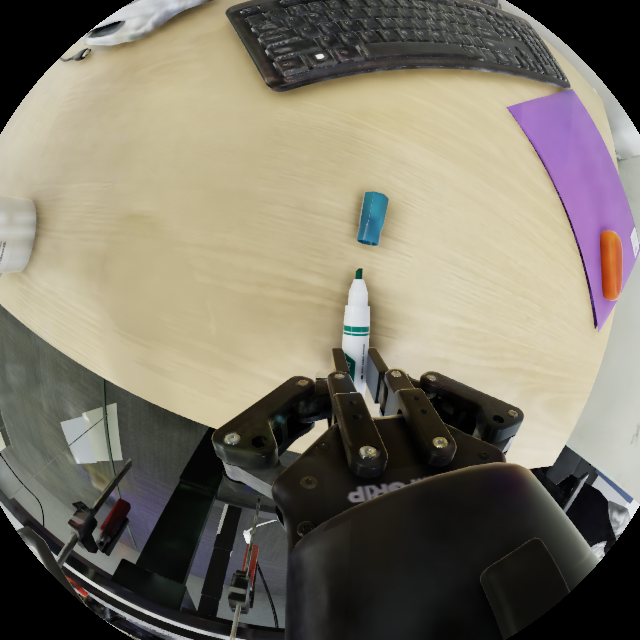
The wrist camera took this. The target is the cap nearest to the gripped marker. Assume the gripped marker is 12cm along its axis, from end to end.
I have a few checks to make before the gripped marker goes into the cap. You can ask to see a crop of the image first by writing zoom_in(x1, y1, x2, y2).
zoom_in(310, 190, 420, 300)
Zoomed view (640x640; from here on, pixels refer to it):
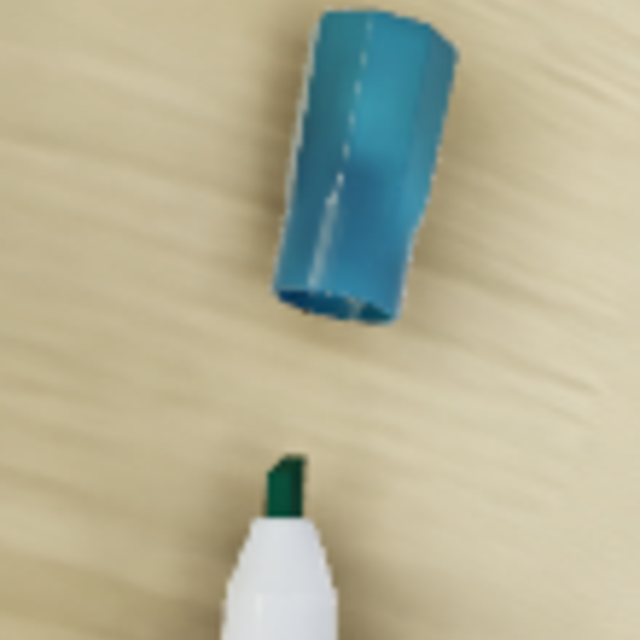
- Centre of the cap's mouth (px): (334, 307)
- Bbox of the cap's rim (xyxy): [276, 290, 391, 323]
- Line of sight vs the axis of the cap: 79°
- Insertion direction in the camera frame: [0.20, -0.97, -0.14]
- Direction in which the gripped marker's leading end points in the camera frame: [0.04, -0.99, -0.12]
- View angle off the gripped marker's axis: 85°
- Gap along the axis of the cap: 17.0 mm
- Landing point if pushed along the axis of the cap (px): (319, 307)
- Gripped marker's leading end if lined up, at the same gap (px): (304, 455)
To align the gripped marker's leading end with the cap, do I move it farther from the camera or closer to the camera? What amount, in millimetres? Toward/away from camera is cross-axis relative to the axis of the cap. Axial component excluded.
Can't tell exactly from this view: probably between 7.0 mm closer and 7.0 mm farther. A closer look or another angle would help.
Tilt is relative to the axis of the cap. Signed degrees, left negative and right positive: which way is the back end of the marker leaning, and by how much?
+10°
